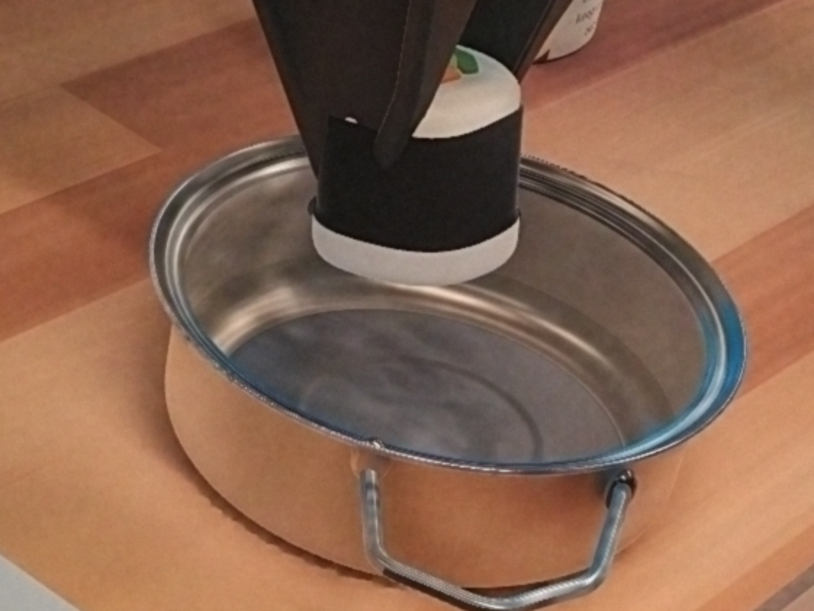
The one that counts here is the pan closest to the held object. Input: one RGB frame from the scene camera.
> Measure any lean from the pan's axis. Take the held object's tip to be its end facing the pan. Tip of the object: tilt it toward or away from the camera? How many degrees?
Away, 5.5°
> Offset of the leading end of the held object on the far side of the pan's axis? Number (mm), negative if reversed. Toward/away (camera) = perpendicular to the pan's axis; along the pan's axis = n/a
4.8
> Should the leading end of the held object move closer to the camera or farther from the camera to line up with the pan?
Closer
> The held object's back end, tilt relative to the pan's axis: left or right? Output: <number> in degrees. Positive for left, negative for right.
8.6
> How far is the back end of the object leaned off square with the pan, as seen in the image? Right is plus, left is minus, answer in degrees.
-8.6°
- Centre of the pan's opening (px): [453, 284]
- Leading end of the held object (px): [415, 244]
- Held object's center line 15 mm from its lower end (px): [419, 160]
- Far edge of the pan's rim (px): [482, 145]
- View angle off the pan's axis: 58.1 degrees
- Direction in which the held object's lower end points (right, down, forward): [-0.06, 0.88, 0.46]
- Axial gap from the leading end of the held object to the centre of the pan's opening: 3.0 mm
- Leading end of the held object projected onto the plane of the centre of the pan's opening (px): [412, 259]
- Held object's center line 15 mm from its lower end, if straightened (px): [432, 166]
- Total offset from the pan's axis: 8.8 mm
